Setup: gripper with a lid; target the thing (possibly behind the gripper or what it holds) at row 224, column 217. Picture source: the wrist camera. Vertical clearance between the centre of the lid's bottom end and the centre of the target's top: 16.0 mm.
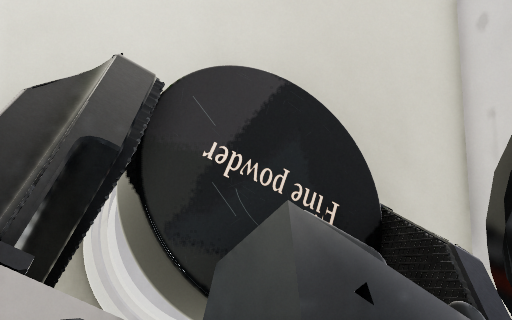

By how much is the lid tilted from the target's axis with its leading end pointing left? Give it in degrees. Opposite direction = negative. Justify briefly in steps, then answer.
Leading end at (243, 206)
10 mm back along its center line: (269, 186)
If it were straight, that would be at (262, 191)
The difference has a component of 6.6 px right
At about 5.01 px/mm, that's 6.6 / 5.01 = 1.3 mm
Its rear end leans asin(1.3 / 10) = 7° that way, so its leading end points left
Final answer: 7

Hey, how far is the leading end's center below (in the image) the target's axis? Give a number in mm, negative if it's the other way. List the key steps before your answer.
Leading end at (243, 206), target at (217, 224)
Gap along the axis ≈ 16.0 mm
Pushed straight on, it lands at (217, 226)
Its miss has a component of 1.9 px down in the image
Scale that way ≈ 4.38 px/mm
Offset = 1.9 / 4.38 = 0.4 mm
Final answer: 0.4

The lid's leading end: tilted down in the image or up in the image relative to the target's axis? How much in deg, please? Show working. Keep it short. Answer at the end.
Leading end at (243, 206)
10 mm back along its center line: (269, 186)
If it were straight, that would be at (262, 191)
The difference has a component of 6.1 px up in the image
At about 5.12 px/mm, that's 6.1 / 5.12 = 1.2 mm
Its rear end leans asin(1.2 / 10) = 7° that way, so its leading end points down in the image
Final answer: Down, 7°

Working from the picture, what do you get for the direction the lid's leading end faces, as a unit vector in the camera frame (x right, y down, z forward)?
[-0.50, 0.43, 0.75]

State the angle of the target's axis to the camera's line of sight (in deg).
24°
